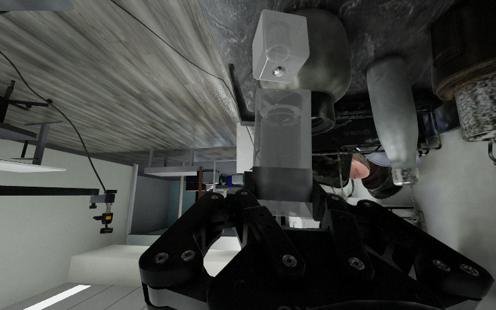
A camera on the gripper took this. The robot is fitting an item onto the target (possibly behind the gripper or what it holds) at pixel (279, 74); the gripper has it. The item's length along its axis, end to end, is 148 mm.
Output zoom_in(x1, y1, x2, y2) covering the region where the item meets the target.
zoom_in(200, 20, 320, 140)
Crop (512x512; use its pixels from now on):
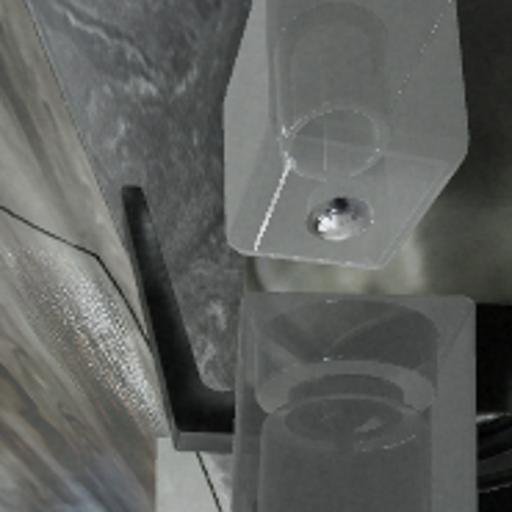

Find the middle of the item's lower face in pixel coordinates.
(345, 346)

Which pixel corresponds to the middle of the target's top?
(340, 230)

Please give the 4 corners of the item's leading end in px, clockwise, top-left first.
(240, 289), (479, 293), (428, 391), (243, 386)

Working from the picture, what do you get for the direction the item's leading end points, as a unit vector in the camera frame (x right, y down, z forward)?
[0.05, -0.98, 0.19]

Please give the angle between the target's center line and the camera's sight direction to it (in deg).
55

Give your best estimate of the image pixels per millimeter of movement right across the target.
4.2

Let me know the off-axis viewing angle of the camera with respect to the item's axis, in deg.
63

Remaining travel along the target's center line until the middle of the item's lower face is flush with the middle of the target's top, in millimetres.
33.9 mm

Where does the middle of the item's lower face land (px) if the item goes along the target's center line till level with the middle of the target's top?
(338, 216)

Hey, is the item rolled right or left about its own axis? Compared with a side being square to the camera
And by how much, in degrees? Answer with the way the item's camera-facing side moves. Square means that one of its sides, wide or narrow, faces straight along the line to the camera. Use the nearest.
6 deg right

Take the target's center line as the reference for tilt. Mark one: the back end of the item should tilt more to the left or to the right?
right

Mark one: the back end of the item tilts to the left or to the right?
left

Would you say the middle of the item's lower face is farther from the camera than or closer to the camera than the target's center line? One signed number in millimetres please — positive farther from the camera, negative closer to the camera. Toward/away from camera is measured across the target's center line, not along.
-5.4

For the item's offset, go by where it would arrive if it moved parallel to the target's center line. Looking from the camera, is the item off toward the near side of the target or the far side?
Near side

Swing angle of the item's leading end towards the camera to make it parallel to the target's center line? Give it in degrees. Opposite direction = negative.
-1
